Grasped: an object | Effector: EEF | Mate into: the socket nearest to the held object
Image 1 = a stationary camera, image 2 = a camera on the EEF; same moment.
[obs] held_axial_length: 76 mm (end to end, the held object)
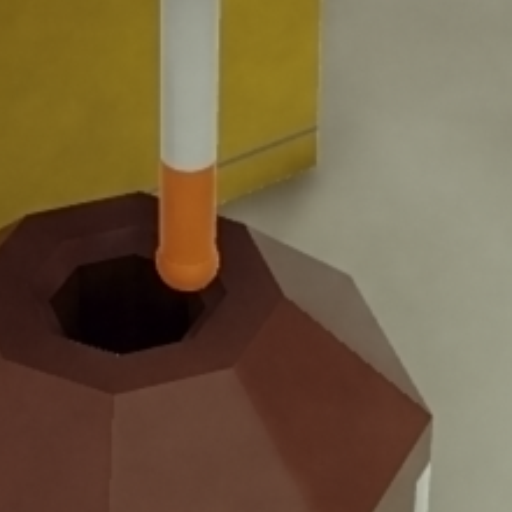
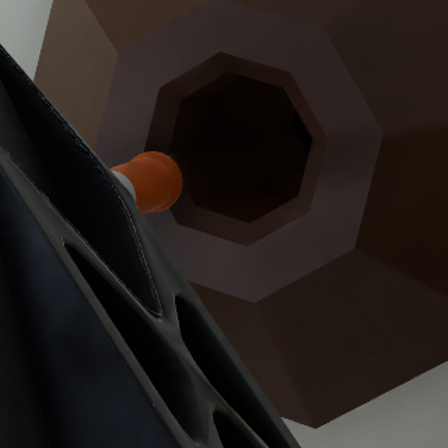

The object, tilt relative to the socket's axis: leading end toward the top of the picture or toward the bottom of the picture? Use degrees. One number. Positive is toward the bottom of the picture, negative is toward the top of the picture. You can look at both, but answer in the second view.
-1.7
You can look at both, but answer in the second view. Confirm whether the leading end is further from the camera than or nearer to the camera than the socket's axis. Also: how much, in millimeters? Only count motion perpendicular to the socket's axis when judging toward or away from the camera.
5 mm further
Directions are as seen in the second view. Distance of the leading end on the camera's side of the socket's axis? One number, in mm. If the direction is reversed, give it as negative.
-5
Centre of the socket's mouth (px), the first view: (127, 289)
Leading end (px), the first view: (187, 284)
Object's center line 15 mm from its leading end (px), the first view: (188, 120)
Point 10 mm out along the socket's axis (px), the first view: (123, 185)
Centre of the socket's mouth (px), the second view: (233, 148)
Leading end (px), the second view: (161, 178)
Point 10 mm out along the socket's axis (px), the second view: (194, 159)
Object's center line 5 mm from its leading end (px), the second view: (141, 186)
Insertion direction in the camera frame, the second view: [0.40, 0.05, 0.91]
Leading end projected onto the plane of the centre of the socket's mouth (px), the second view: (173, 174)
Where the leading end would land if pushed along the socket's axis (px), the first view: (187, 313)
